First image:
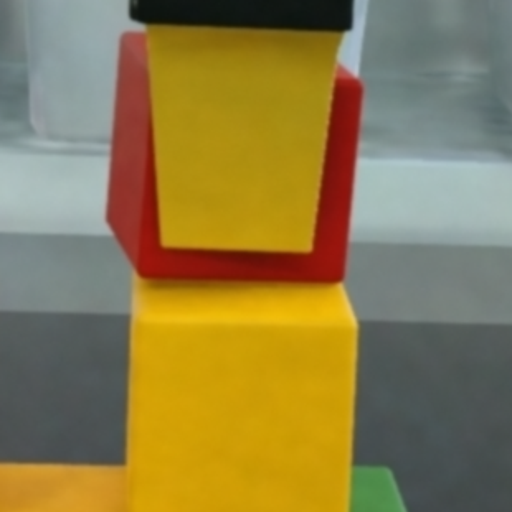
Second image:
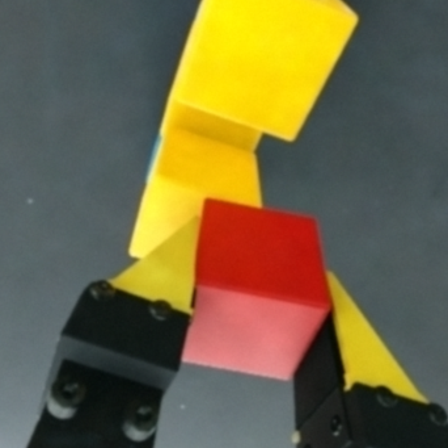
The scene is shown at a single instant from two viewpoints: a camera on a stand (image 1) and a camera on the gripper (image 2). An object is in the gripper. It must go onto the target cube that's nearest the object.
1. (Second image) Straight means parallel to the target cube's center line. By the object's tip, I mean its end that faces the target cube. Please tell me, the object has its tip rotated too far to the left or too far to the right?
Too far to the right.

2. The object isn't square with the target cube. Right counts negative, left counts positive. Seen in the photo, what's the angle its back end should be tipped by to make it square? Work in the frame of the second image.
-3°

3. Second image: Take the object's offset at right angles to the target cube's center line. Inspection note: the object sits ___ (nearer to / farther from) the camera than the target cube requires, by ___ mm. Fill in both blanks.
Farther from, 3.4 mm

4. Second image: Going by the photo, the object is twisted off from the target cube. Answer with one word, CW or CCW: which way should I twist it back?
CW

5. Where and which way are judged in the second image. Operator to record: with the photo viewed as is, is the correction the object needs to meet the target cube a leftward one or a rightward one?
Leftward

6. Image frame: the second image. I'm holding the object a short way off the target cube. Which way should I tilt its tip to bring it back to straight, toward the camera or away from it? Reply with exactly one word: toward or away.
away

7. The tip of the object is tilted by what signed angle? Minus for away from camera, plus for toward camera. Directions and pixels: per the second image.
+2°
